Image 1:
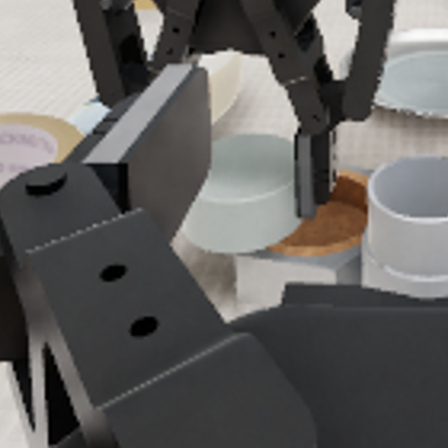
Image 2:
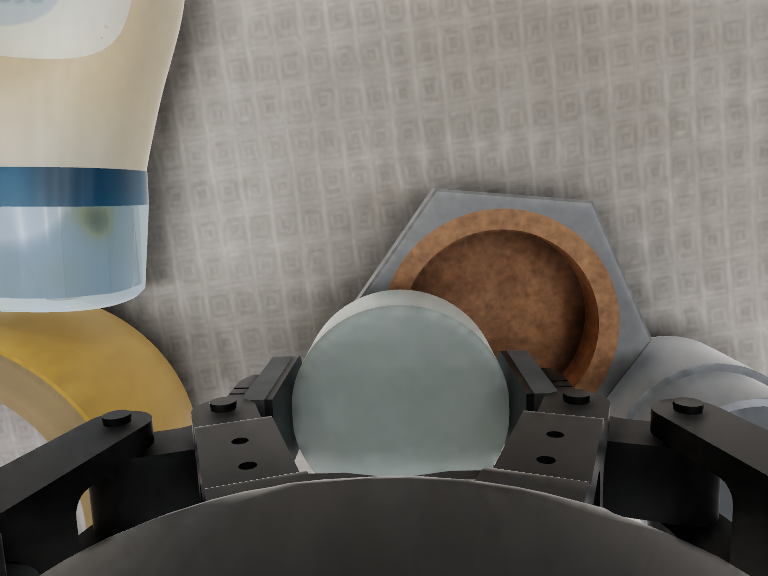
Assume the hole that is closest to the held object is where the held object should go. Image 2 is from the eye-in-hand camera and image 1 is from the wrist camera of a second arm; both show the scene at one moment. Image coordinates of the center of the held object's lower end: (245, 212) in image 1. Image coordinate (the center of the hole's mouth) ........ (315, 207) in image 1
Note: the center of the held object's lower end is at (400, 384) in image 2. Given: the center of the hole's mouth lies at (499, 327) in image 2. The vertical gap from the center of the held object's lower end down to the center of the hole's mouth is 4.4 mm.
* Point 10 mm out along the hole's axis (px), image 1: (315, 186)
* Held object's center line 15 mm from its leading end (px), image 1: (243, 179)
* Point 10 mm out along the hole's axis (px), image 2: (505, 336)
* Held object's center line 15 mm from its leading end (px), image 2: (400, 403)
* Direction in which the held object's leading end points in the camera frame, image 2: [0.03, -0.17, 0.99]
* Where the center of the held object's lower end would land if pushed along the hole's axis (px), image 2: (400, 379)
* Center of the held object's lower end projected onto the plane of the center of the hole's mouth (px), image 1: (245, 222)

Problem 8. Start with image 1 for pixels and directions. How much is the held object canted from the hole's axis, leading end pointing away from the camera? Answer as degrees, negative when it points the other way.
1

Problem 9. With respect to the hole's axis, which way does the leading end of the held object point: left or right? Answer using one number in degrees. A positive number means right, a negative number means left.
0

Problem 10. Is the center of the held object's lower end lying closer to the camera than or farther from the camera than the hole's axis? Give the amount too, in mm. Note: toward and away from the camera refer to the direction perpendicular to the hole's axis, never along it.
5.1 mm closer

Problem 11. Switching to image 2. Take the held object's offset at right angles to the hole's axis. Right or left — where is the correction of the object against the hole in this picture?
Right

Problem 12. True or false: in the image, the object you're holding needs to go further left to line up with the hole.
False
